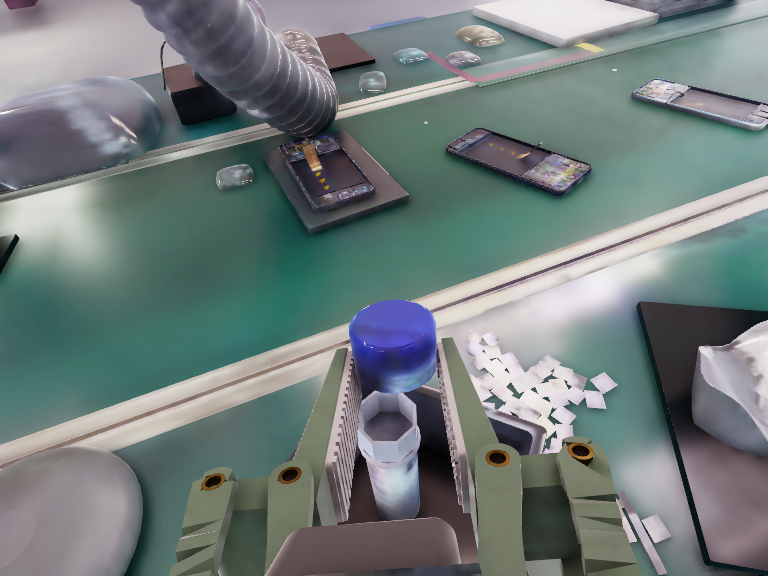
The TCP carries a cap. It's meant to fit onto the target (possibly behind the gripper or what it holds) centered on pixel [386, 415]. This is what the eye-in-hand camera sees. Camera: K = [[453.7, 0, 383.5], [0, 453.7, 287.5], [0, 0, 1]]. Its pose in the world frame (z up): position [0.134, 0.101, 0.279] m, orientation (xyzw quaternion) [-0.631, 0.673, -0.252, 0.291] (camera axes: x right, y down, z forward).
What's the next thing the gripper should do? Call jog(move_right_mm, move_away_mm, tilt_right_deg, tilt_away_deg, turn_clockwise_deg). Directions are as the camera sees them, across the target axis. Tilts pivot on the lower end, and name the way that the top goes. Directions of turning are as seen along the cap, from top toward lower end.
jog(-6.8, -6.8, 0, -12, 0)
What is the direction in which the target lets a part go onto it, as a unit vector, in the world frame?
[0.00, 0.00, -1.00]
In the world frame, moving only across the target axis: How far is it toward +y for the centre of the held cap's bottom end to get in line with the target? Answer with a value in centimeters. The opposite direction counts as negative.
0.64
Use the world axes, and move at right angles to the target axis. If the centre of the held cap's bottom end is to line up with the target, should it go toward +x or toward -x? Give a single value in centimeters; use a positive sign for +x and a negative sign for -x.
-0.72
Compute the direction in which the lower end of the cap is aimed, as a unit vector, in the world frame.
[-0.21, -0.01, -0.98]
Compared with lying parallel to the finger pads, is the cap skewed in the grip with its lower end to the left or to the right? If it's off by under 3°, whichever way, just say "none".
none
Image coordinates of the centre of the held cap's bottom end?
[395, 363]
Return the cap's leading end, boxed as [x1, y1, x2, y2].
[355, 337, 437, 393]
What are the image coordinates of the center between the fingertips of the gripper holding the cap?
[397, 370]
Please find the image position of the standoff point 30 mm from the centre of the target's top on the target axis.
[380, 377]
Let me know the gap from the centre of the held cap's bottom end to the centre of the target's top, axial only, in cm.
2.94
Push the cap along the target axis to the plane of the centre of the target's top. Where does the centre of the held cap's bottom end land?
[399, 400]
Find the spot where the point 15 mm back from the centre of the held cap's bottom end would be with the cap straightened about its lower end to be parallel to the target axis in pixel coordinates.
[393, 340]
